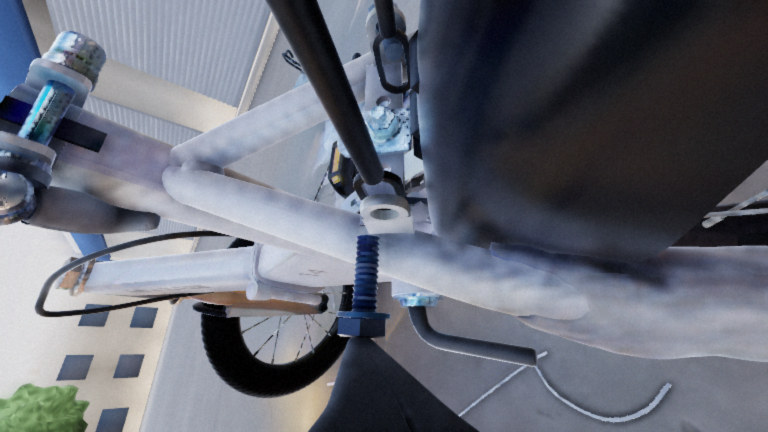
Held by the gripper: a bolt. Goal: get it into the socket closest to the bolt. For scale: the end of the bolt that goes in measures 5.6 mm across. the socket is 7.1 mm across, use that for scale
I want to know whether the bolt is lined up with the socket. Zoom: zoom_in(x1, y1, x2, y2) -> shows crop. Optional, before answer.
zoom_in(280, 170, 480, 370)
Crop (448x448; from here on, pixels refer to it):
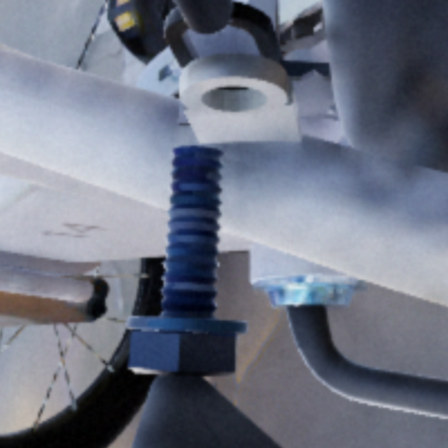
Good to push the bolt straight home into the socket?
No. Swing the bolt's rear end 5 degrees toward the camera, pivoting on its leading end. Move the bolt 0.0037 m right. Then slide it straight in.
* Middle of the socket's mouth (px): [233, 99]
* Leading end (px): [197, 152]
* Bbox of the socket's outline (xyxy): [201, 85, 265, 112]
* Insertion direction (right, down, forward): [0.02, -0.92, 0.40]
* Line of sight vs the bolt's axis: 75 degrees
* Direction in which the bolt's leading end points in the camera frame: [0.04, -0.95, 0.32]
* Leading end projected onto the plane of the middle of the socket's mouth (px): [200, 98]
